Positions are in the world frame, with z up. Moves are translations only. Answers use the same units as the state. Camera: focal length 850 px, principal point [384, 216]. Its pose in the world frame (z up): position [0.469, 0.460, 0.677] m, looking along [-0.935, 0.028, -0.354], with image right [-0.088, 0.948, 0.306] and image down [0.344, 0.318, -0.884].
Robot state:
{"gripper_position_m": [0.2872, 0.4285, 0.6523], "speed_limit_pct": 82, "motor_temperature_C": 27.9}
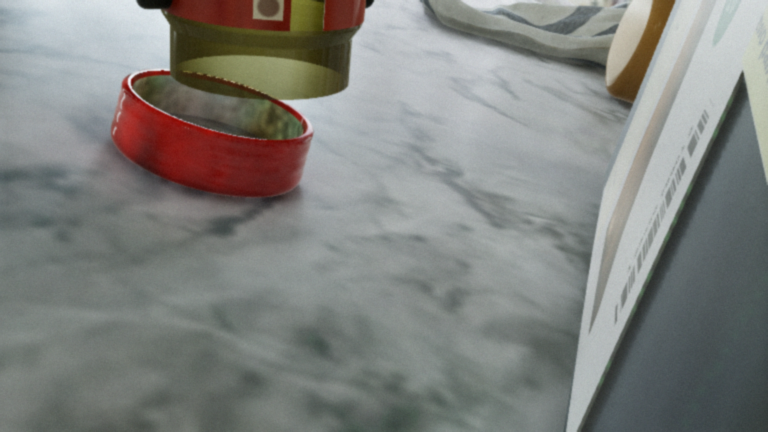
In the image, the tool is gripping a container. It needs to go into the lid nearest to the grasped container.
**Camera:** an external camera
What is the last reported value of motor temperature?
27.9 C
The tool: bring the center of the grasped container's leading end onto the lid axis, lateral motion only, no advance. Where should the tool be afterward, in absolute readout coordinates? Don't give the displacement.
[0.2912, 0.4222, 0.6523]
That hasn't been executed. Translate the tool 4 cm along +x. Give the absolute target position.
[0.3272, 0.4285, 0.6523]
